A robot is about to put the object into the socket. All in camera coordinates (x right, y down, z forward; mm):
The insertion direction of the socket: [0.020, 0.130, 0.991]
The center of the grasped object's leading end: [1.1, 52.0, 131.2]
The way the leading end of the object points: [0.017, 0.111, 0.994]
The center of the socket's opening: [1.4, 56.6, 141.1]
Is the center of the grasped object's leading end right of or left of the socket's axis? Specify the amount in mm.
0.1 mm left
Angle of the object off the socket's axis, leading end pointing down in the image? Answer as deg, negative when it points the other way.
-1
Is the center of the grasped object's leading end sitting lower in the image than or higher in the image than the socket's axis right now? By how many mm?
3.2 mm higher
